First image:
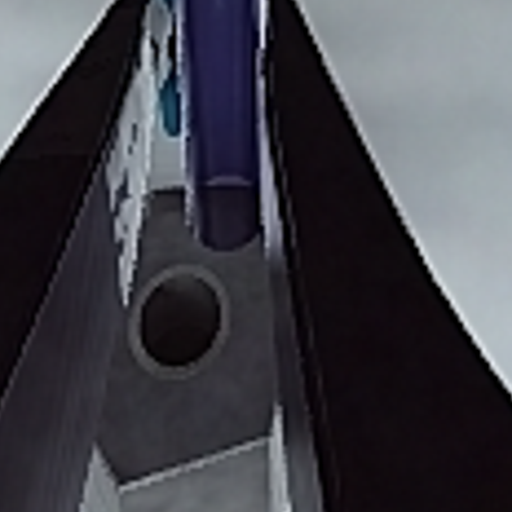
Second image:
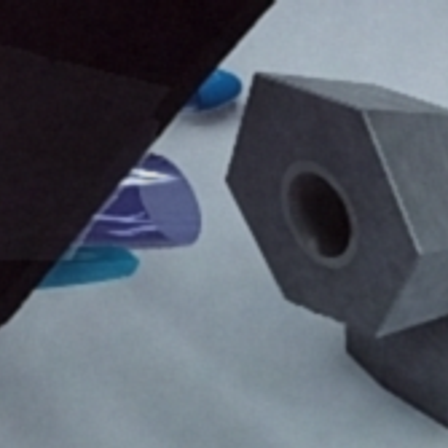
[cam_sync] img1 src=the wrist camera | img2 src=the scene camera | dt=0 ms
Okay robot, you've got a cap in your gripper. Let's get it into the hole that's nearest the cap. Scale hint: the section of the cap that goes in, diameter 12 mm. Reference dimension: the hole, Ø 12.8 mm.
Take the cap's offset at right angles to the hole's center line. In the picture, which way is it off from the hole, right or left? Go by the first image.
right
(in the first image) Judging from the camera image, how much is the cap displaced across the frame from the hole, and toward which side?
7.9 mm toward the right
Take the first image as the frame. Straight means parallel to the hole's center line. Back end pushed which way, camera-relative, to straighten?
Away from the camera.
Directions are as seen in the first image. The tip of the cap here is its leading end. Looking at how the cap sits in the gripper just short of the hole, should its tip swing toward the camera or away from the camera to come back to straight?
Its tip should swing 4° toward the camera.
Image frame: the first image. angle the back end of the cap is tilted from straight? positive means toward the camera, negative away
+4°
